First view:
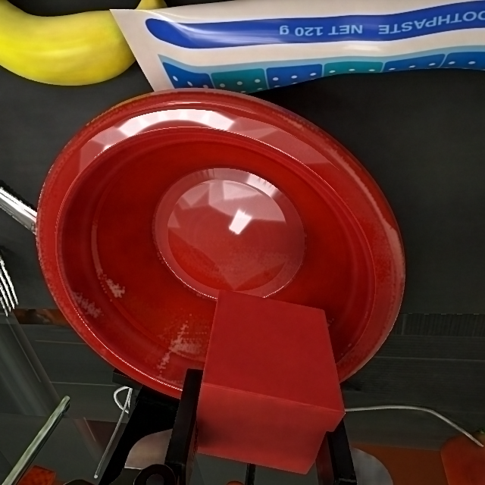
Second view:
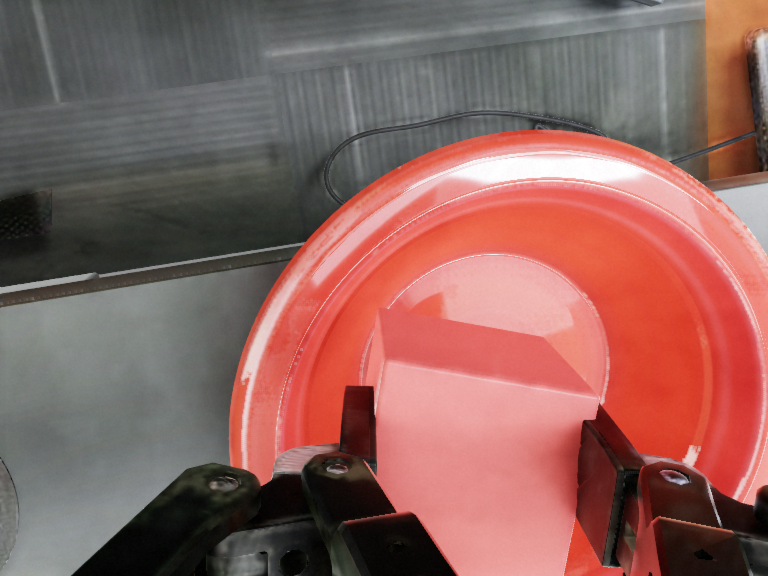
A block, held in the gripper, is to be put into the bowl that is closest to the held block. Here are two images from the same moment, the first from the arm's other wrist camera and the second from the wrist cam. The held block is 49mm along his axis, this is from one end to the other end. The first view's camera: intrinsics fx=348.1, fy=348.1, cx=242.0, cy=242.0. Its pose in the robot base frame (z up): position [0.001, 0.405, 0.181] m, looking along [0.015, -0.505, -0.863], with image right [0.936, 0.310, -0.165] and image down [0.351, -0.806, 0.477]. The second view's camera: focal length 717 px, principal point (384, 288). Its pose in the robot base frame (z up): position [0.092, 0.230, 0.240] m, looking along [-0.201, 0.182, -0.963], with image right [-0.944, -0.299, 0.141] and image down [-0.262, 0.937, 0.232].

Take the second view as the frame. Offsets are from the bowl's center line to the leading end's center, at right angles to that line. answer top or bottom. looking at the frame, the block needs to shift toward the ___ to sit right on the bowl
bottom

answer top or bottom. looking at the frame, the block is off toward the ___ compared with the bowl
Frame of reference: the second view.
top

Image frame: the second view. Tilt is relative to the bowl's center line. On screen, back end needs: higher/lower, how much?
Lower, 4.3°

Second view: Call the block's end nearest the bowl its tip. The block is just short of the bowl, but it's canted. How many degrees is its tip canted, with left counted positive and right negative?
-5.6°

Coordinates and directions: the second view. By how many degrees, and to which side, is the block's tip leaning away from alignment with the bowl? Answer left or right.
5.6 degrees, right

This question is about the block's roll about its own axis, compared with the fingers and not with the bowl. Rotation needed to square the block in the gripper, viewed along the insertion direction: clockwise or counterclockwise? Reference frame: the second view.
Counterclockwise

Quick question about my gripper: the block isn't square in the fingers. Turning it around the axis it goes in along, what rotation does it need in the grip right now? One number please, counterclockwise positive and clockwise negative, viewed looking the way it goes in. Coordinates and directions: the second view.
7.9°
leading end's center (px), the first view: (262, 334)
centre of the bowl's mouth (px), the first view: (206, 291)
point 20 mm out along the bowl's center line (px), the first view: (194, 319)
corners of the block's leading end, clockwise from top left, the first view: (219, 287), (327, 309), (297, 373), (204, 355)
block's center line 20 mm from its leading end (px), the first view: (260, 370)
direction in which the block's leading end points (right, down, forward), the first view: [0.07, -0.55, 0.83]
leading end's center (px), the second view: (447, 402)
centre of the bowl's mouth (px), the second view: (533, 437)
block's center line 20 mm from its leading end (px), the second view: (457, 427)
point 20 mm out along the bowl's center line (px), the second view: (558, 469)
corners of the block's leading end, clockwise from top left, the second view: (378, 306), (549, 337), (513, 493), (347, 465)
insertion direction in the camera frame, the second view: [-0.14, -0.23, 0.96]
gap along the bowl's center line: 7.1 mm
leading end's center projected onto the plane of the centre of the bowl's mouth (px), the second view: (441, 392)
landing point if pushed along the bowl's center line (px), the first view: (263, 323)

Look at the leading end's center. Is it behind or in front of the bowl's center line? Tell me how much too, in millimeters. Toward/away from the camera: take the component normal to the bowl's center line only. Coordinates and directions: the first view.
9.4 mm behind

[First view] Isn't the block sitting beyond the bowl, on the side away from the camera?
Yes
